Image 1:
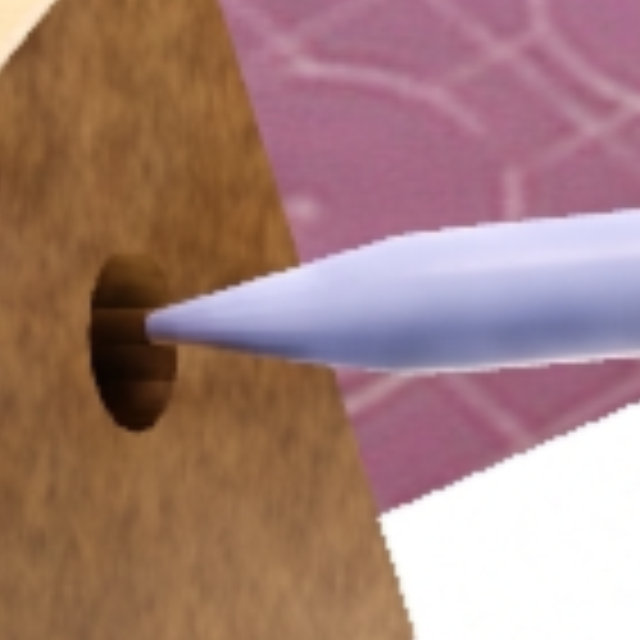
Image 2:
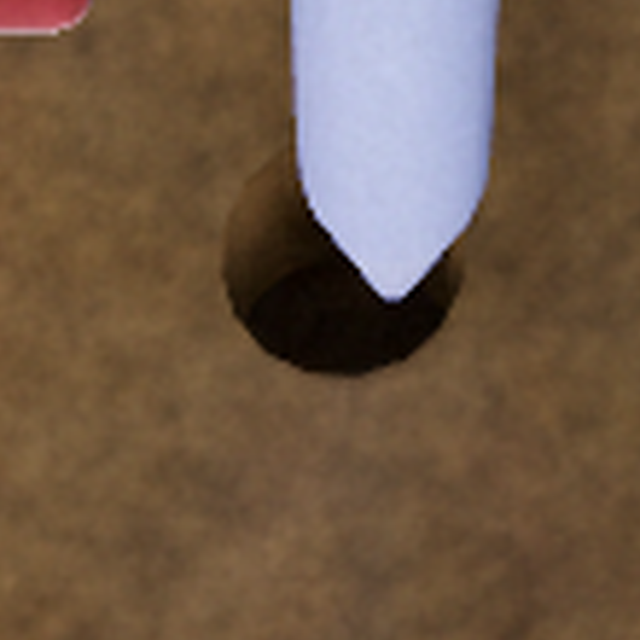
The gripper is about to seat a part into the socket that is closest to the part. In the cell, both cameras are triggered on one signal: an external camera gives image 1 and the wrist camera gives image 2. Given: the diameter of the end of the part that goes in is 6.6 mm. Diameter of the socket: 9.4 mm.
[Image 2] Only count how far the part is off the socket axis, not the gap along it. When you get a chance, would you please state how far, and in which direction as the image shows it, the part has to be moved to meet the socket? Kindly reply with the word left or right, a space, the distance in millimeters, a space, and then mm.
left 1.9 mm
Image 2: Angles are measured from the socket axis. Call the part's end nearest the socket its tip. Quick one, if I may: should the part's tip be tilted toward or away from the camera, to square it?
Toward
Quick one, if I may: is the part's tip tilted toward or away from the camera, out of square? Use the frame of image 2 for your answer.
Away
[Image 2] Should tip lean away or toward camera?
toward
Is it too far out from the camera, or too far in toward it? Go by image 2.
Too far in toward the camera, 1.9 mm.
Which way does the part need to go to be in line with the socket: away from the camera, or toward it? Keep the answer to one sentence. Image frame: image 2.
It needs to go away from the camera.
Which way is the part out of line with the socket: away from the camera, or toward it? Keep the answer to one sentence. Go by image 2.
It is out of line toward the camera.
